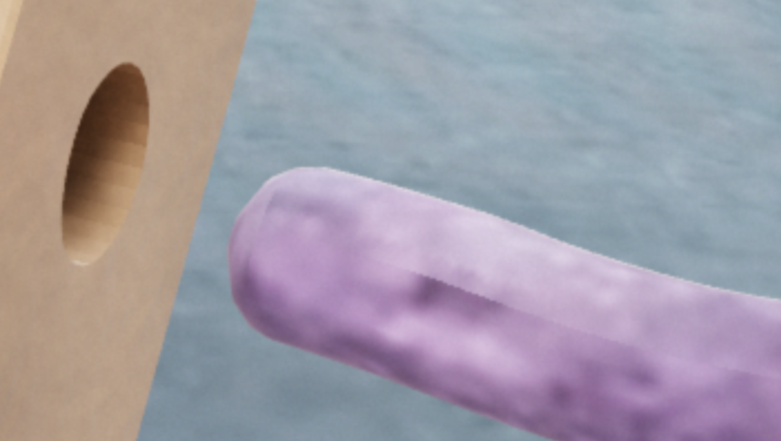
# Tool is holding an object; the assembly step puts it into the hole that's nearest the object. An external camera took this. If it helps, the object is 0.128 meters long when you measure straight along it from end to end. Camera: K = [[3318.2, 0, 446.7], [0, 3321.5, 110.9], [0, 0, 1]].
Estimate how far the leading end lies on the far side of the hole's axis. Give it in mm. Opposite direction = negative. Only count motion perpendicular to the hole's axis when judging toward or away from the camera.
-0.7

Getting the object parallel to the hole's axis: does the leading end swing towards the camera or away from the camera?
Towards

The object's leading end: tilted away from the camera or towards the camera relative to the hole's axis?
Away

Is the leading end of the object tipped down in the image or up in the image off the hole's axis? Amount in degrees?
Up, 4°

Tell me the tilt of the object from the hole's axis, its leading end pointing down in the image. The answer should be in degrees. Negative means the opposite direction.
-4

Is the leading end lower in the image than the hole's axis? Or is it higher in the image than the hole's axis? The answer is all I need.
Lower

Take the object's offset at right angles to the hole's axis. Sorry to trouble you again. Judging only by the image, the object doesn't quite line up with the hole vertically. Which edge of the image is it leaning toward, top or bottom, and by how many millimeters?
Bottom, 2.8 mm
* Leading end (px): (240, 232)
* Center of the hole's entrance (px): (106, 165)
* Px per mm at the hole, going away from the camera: 4.2
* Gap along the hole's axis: 12.9 mm
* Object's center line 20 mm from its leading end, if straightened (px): (471, 289)
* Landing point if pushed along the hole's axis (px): (95, 197)
